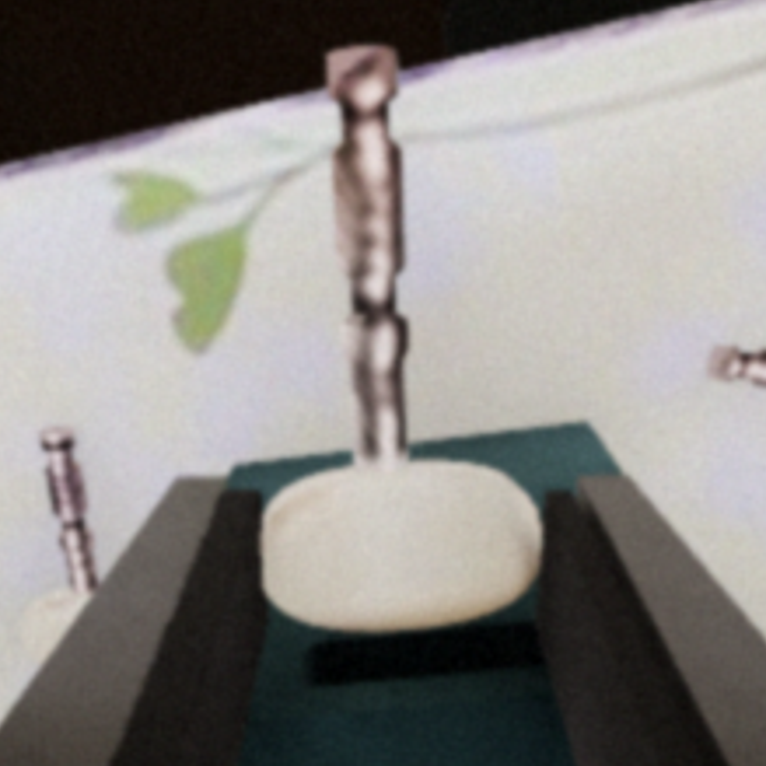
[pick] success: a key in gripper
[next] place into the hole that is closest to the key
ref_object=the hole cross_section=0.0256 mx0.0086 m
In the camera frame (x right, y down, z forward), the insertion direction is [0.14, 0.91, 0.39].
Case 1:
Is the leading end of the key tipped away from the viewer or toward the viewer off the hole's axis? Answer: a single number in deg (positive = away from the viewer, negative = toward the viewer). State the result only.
-5
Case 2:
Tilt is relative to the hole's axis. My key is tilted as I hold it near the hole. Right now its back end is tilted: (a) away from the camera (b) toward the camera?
a
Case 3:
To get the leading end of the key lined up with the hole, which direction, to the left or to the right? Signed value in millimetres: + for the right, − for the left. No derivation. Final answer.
+3.5
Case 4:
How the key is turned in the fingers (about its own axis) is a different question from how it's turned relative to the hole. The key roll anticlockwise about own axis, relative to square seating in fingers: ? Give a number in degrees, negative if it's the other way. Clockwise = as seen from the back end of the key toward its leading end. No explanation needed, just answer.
+6
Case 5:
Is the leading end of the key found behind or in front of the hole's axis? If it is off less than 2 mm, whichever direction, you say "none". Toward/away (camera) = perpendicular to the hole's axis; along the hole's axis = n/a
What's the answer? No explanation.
none
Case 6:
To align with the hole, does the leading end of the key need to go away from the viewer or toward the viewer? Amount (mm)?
0.7 mm toward
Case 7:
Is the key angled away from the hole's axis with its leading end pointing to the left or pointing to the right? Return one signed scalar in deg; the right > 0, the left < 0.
-4
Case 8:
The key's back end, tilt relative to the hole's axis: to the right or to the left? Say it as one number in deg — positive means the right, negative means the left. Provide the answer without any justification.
+4
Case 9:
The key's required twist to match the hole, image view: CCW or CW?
CW
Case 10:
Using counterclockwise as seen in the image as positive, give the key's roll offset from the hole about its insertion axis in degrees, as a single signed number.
8
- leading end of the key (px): (404, 622)
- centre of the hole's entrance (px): (449, 650)
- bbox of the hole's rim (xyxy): [297, 614, 609, 689]
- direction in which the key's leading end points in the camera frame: [0.07, 0.95, 0.31]
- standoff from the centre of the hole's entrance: 2.9 mm
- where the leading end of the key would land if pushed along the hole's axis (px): (408, 651)
